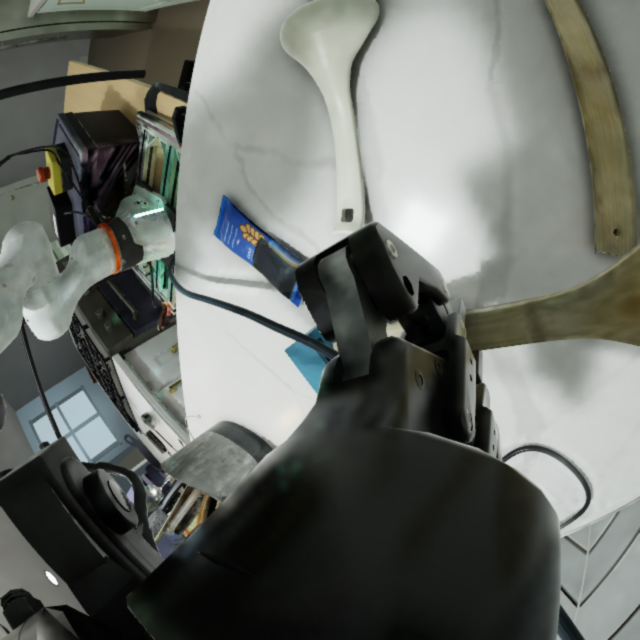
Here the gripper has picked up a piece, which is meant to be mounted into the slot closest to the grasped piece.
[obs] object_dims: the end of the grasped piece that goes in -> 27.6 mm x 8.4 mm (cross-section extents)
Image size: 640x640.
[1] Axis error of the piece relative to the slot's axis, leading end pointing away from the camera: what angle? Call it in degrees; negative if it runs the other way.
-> 12
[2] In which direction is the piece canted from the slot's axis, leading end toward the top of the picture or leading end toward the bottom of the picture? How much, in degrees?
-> Up, 13°
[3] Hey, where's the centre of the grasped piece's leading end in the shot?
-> [337, 348]
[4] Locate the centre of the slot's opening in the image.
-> [326, 352]
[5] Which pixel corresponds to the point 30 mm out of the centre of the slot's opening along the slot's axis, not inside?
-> [349, 340]
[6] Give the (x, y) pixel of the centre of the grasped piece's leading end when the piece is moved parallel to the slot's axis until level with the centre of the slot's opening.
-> [327, 353]
